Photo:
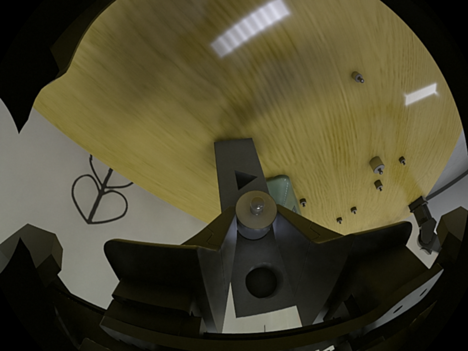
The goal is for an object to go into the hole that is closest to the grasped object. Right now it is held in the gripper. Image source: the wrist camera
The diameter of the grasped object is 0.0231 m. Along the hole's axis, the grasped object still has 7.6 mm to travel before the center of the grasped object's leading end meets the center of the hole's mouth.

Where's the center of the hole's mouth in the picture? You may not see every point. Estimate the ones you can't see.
(253, 224)
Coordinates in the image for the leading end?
(253, 222)
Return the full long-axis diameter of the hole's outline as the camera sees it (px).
34
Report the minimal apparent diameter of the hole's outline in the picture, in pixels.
31
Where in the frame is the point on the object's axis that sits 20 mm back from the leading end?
(255, 213)
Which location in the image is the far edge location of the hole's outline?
(255, 209)
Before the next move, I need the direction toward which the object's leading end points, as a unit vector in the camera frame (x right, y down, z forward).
[0.04, 0.52, 0.85]
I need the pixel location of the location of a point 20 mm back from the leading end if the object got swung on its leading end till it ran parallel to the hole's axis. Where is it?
(255, 209)
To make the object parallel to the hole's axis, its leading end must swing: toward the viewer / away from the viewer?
toward
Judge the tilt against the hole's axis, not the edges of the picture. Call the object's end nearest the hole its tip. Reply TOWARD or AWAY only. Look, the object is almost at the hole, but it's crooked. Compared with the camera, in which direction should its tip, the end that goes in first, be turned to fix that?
TOWARD
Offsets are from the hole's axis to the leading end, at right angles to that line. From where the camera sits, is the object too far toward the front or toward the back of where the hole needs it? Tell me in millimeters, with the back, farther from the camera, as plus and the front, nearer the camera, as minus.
-2.2 mm
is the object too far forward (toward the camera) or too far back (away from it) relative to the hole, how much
too far forward, 2.2 mm
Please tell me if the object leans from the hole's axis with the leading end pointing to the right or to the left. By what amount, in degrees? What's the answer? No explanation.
1° left
